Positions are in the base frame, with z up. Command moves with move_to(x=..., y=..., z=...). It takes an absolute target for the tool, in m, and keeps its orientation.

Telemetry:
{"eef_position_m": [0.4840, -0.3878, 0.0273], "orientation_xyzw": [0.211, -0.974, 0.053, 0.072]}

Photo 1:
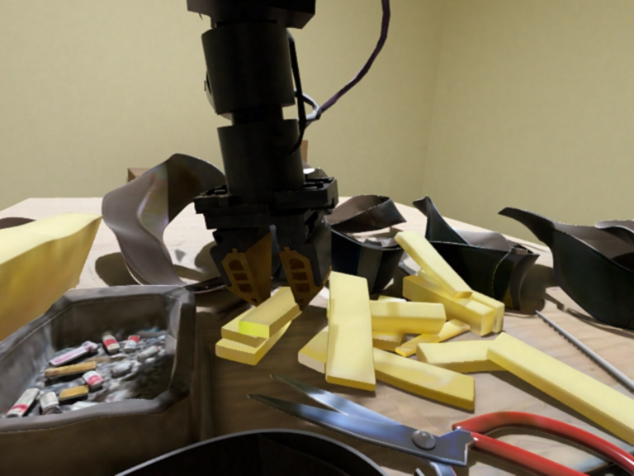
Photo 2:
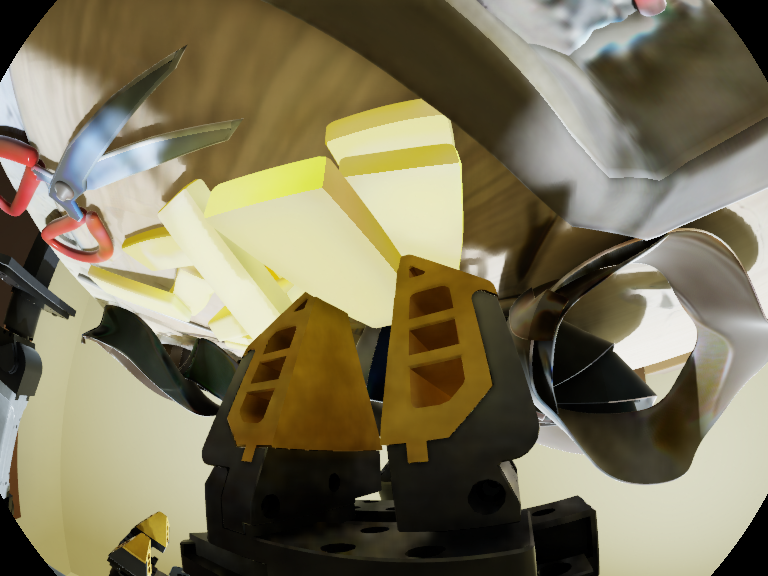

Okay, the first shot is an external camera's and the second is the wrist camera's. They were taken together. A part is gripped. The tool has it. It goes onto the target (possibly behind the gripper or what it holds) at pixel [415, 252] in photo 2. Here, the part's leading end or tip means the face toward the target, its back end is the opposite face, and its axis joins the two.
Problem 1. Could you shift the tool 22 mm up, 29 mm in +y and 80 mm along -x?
move_to(x=0.4040, y=-0.3588, z=0.0493)
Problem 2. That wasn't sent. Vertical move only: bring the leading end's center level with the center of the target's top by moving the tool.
move_to(x=0.4840, y=-0.3878, z=0.0200)
